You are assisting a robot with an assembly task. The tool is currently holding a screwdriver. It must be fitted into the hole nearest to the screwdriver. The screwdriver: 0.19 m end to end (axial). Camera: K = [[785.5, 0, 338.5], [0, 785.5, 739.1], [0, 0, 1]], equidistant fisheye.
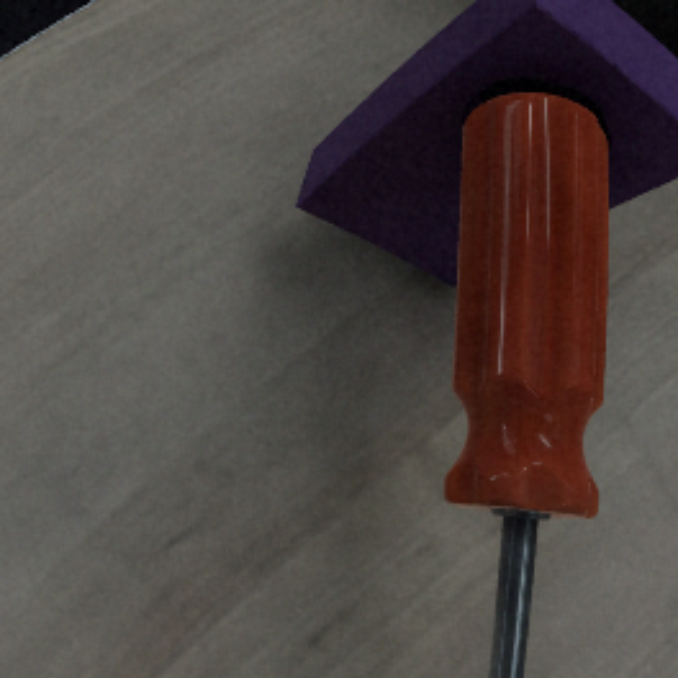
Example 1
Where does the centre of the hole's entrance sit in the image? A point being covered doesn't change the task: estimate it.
(536, 130)
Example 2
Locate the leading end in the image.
(535, 118)
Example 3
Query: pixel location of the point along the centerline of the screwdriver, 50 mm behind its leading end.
(530, 334)
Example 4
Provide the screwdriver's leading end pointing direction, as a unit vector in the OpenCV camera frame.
[0.06, -0.96, -0.26]
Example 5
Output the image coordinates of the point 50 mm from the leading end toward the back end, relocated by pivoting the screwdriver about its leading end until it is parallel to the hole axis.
(509, 301)
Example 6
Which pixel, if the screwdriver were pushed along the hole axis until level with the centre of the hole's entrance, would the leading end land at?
(537, 106)
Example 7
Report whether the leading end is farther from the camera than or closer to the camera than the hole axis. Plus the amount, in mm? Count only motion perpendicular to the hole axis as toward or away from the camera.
closer, 7.8 mm
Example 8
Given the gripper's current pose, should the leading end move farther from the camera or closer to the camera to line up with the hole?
farther
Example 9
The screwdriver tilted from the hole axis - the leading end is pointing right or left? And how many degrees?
left, 6°
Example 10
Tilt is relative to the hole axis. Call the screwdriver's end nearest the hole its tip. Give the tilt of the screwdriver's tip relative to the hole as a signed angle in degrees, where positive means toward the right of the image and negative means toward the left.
-6°
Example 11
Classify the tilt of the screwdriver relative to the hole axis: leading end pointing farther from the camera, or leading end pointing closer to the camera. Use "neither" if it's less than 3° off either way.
closer
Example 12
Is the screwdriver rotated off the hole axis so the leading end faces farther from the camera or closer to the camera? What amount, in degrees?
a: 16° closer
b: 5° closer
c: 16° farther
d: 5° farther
a
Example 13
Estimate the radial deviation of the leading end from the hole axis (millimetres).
7.9 mm
